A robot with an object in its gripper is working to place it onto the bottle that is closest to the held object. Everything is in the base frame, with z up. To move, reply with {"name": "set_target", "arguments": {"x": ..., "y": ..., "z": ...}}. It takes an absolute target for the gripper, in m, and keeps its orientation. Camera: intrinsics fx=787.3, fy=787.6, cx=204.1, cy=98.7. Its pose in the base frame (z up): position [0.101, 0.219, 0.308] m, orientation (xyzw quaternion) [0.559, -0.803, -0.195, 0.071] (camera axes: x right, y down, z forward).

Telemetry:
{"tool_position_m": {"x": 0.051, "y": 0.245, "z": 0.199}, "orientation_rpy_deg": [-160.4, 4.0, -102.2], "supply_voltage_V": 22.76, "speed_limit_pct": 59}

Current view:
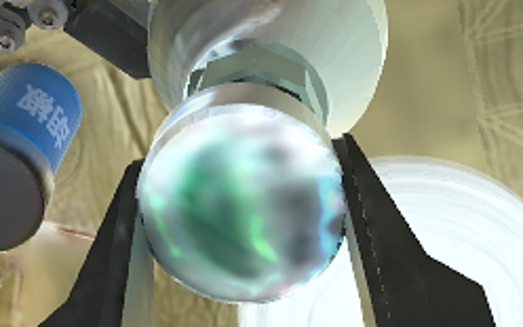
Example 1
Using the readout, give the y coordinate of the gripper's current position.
0.245
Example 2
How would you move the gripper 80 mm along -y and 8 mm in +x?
{"name": "set_target", "arguments": {"x": 0.059, "y": 0.165, "z": 0.199}}
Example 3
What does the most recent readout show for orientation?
[-160.4, 4.0, -102.2]
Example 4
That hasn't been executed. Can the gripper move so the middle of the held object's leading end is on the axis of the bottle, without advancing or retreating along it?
{"name": "set_target", "arguments": {"x": 0.050, "y": 0.245, "z": 0.199}}
